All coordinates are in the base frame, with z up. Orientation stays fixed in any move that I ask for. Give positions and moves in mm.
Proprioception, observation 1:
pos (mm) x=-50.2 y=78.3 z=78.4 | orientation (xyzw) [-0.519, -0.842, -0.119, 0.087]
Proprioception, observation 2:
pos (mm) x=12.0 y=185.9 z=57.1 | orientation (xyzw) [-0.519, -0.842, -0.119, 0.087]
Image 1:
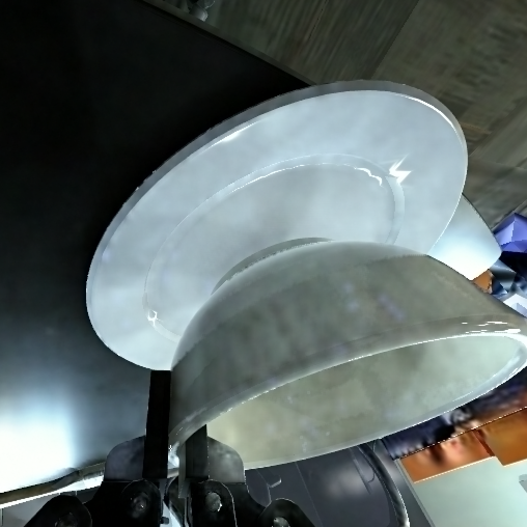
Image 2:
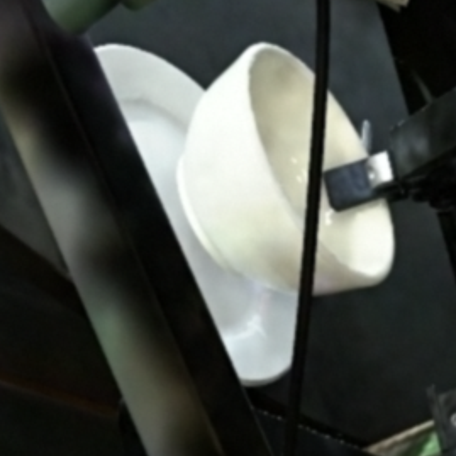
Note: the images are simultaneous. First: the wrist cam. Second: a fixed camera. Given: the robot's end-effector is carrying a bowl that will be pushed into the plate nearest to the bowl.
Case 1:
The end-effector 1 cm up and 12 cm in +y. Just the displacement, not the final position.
x=0.0 y=120.0 z=10.0
